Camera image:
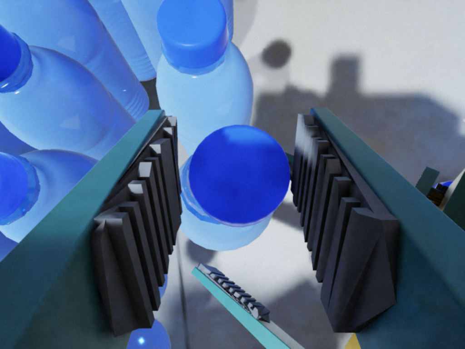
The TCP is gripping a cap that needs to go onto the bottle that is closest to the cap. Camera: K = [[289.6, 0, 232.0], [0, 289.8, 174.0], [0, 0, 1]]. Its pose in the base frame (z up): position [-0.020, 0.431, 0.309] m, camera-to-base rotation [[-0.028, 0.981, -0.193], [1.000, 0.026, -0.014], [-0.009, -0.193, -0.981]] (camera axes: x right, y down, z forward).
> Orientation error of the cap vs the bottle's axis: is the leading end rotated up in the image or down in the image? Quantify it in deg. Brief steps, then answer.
Leading end at (238, 180)
10 mm back along its center line: (239, 174)
If it were straight, that would be at (239, 174)
The difference has a component of 0.5 px up in the image
At about 3.46 px/mm, that's 0.5 / 3.46 = 0.1 mm
Its tail end leans asin(0.1 / 10) = 1° that way, so its leading end points down in the image
So: Down, 1°
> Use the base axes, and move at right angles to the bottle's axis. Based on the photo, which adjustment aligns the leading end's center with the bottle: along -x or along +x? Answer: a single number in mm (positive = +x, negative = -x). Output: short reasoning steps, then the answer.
Move right ≈ -7.9 mm, along [-0.03, 1.00, 0.00]
Move down in the image ≈ -2.8 mm, along [1.00, 0.03, 0.00]
x: -7.9 × -0.03 + -2.8 × 1.0 = -2.6 mm
So: -2.6
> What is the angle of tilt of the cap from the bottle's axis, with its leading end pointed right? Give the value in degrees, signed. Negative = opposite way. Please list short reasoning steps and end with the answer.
Leading end at (238, 180)
10 mm back along its center line: (239, 174)
If it were straight, that would be at (239, 174)
The difference has a component of 0.2 px left
At about 3.53 px/mm, that's 0.2 / 3.53 = 0.1 mm
Its tail end leans asin(0.1 / 10) = 1° that way, so its leading end points right
So: +1
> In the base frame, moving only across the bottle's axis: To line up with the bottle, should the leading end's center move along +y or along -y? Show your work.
Move right ≈ -7.9 mm, along [-0.03, 1.00, 0.00]
Move down in the image ≈ -2.8 mm, along [1.00, 0.03, 0.00]
y: -7.9 × 1.0 + -2.8 × 0.03 = -8.0 mm
So: -y
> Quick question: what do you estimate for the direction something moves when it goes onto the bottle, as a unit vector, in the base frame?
[0.00, 0.00, -1.00]
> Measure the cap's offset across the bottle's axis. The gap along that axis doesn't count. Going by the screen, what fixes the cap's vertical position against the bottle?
Bring it higher
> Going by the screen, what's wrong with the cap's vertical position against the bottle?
It's low
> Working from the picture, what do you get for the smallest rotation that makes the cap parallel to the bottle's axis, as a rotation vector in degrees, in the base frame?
[0, 1, 0]
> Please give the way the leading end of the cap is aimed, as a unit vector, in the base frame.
[0.01, 0.01, -1.00]
